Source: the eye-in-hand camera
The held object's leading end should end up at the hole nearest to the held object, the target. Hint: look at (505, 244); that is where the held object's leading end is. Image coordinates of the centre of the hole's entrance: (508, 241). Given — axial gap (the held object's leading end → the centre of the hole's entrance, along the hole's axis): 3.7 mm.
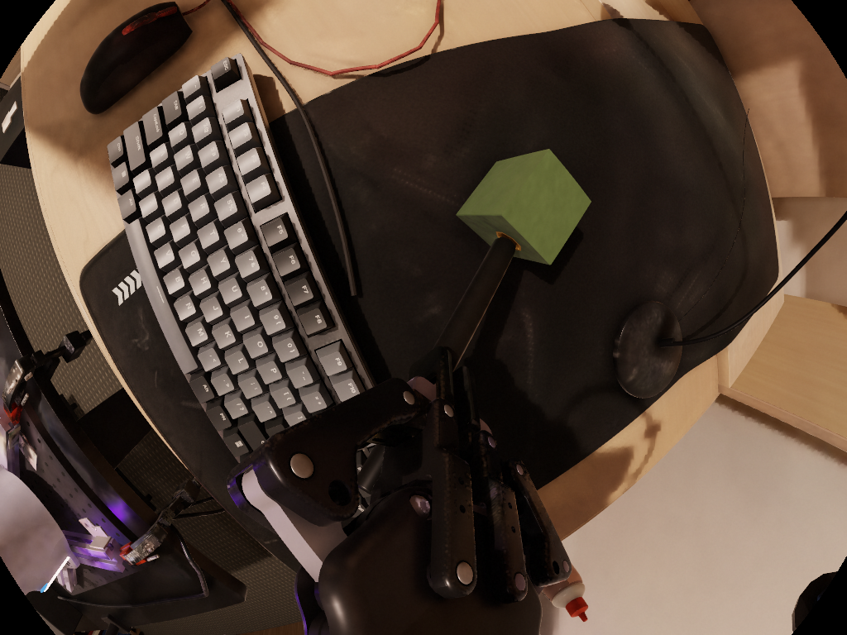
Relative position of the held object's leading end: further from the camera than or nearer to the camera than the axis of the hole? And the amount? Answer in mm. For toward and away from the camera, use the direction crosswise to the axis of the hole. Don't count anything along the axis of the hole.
Unclear from this view: probably between 11.0 mm nearer and 1.0 mm nearer. I'd look again from closer, or from another side.

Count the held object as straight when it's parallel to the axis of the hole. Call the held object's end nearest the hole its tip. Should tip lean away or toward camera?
toward

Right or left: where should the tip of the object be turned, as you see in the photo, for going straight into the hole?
right

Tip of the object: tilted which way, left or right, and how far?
6° to the left
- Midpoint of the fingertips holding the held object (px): (441, 369)
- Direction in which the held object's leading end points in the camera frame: [0.48, -0.78, 0.39]
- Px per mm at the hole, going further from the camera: 0.4
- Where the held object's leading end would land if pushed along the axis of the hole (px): (509, 239)
